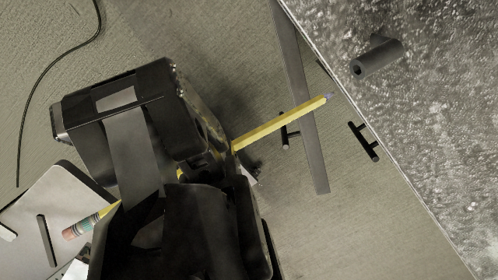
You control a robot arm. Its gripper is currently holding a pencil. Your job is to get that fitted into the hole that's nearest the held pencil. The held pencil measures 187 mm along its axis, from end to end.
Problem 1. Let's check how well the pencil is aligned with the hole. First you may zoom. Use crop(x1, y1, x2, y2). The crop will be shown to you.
crop(310, 30, 410, 130)
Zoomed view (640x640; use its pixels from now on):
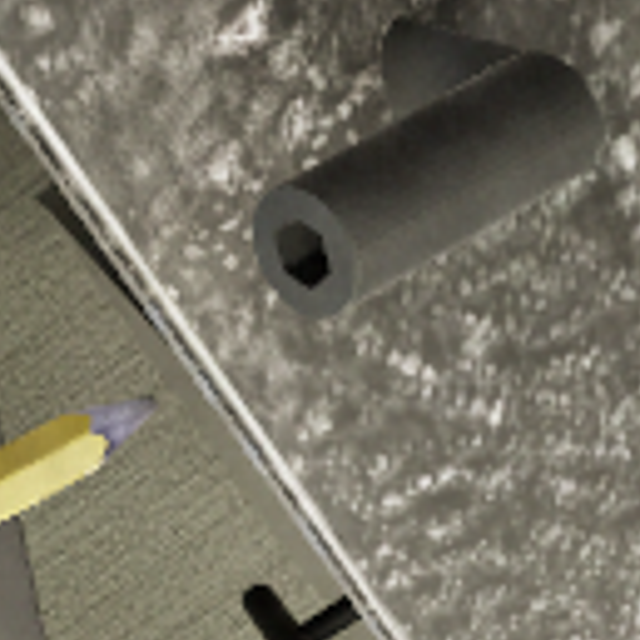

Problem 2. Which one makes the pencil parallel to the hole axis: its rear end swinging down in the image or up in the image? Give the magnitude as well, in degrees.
Down, 1°

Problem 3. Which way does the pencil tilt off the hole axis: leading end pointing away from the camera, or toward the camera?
Away

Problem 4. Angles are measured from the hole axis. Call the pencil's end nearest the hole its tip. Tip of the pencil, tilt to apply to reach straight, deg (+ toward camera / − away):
6°

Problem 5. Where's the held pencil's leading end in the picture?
[153, 402]

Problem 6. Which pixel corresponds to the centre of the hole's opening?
[301, 253]

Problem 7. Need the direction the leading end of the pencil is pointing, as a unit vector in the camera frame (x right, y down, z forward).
[0.85, -0.45, 0.28]

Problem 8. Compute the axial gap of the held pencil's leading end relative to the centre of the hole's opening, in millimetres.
25.5 mm

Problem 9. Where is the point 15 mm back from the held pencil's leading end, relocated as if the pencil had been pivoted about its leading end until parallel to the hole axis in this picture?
[46, 463]

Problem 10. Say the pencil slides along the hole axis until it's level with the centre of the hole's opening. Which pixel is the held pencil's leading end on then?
[328, 302]

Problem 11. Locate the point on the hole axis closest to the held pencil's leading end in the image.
[125, 352]
